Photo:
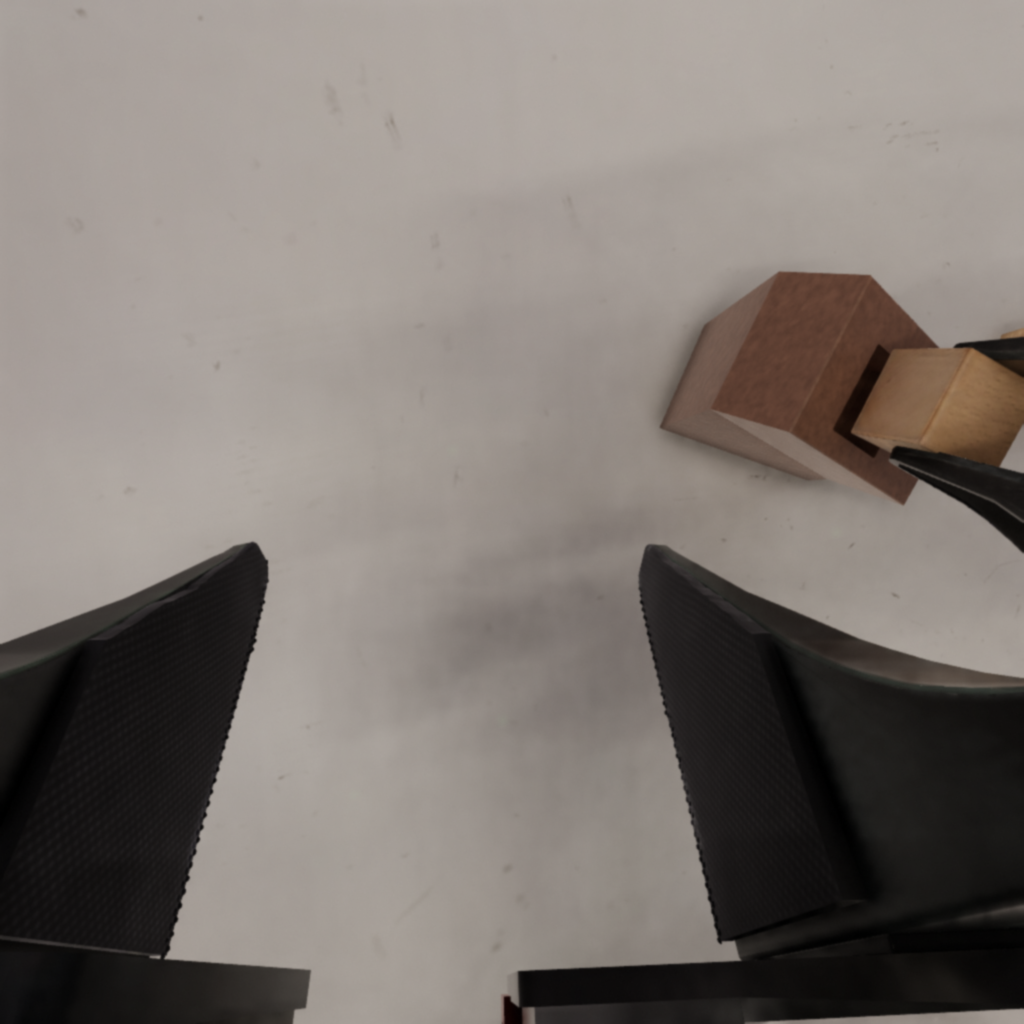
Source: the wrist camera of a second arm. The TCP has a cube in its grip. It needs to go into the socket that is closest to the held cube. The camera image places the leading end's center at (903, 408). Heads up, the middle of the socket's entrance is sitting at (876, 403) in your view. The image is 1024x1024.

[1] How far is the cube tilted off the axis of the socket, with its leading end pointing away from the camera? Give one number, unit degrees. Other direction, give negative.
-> 19

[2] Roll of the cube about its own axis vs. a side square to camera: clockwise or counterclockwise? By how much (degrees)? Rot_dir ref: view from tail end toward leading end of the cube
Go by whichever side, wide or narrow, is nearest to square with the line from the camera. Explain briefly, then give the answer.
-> Across its leading end, its midline runs from (882, 449) to (925, 366)
Square to the camera, that would run from (893, 452) to (914, 363)
So it's rolled about 18° clockwise
Answer: 18 degrees clockwise

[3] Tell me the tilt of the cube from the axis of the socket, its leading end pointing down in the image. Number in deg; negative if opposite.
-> 5

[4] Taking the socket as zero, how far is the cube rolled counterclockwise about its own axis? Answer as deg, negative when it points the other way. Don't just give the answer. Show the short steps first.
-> Across its leading end, its midline runs from (882, 449) to (925, 366)
Matched to the socket, that would run from (881, 448) to (926, 367)
So it's rolled about 1° counterclockwise
Answer: 1

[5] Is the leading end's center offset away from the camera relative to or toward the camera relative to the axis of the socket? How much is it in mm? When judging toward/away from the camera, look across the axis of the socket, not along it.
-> 1.9 mm toward

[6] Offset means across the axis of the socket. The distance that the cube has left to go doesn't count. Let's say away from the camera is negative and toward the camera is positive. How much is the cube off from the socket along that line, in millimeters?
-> +1.9 mm

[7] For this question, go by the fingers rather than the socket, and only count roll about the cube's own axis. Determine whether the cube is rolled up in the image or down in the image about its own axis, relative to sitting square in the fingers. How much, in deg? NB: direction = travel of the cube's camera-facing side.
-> 1 degree down

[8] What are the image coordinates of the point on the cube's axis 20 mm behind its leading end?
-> (953, 413)

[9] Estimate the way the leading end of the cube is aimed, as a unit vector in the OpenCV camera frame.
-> [-0.17, -0.24, 0.96]

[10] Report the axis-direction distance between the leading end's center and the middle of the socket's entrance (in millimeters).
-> 11.0

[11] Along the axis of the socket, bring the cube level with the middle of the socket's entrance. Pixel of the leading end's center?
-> (873, 401)

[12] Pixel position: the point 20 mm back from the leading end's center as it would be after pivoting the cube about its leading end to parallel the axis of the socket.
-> (965, 421)
